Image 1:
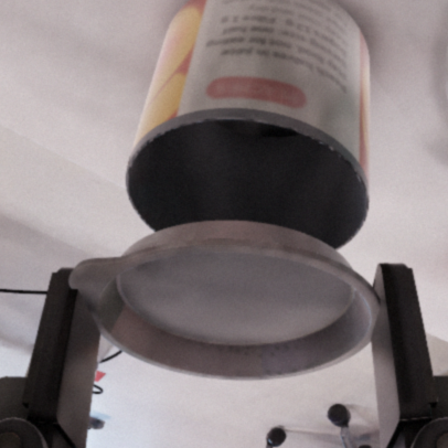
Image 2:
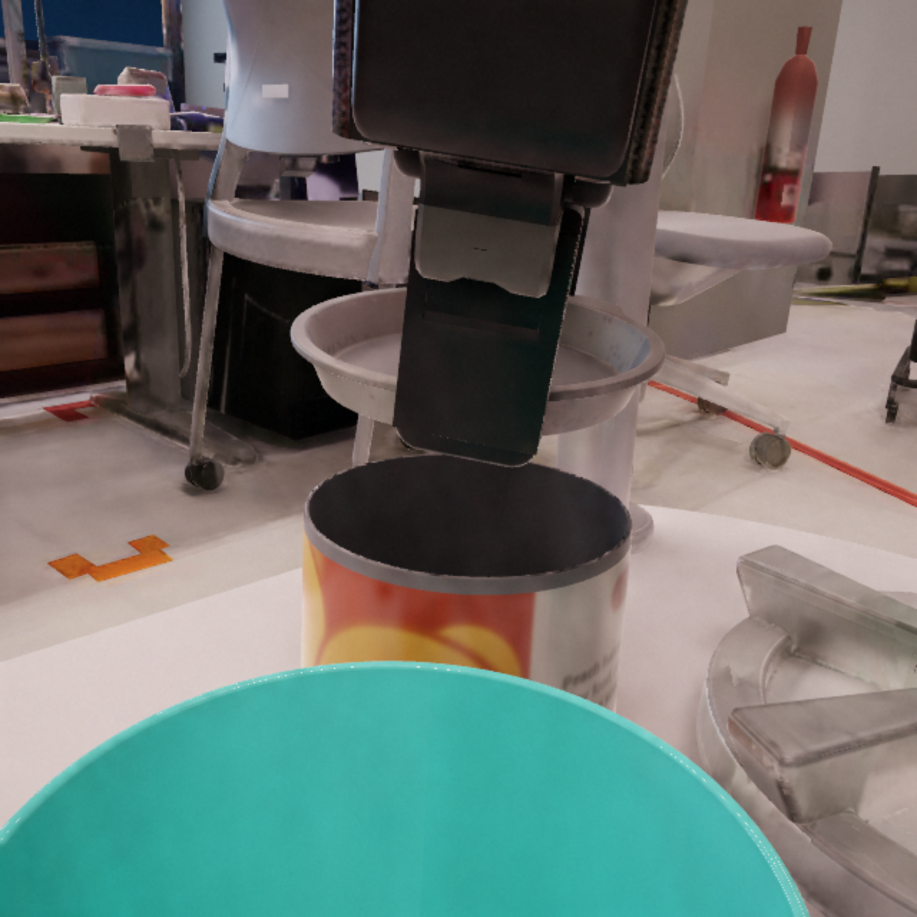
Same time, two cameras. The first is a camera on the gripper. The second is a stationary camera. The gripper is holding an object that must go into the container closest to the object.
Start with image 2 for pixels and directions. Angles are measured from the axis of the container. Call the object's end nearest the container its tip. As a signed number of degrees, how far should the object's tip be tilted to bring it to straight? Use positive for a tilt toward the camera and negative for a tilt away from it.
+5°
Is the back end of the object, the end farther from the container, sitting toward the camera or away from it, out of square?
Toward the camera
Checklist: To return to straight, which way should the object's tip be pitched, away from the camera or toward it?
The tip should be pitched 5° toward the camera.
